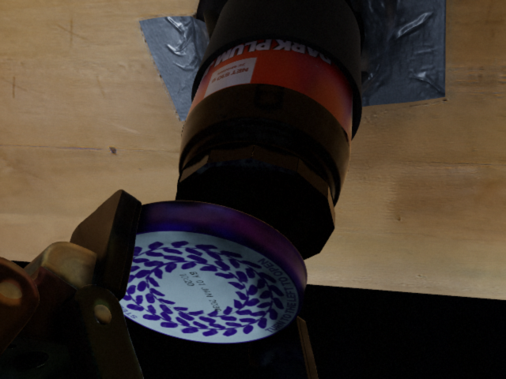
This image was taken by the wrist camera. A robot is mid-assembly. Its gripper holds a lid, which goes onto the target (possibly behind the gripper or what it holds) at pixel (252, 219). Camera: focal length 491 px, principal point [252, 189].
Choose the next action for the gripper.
Swing the lid's tail end 2° left, pivoting on its leading end. Shift the lid 12.7 mm right and 6.0 mm away from the camera. Then guide it straight on.
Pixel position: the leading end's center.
[202, 269]
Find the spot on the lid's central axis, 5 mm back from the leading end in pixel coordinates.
[199, 283]
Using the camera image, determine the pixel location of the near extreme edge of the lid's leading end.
[214, 202]
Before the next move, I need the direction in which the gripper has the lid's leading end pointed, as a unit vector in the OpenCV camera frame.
[0.11, -0.72, 0.68]
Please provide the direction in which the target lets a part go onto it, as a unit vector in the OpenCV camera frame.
[0.15, -0.70, 0.70]
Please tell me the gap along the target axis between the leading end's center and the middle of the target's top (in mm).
30.3
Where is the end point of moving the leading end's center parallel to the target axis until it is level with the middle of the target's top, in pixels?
[220, 201]
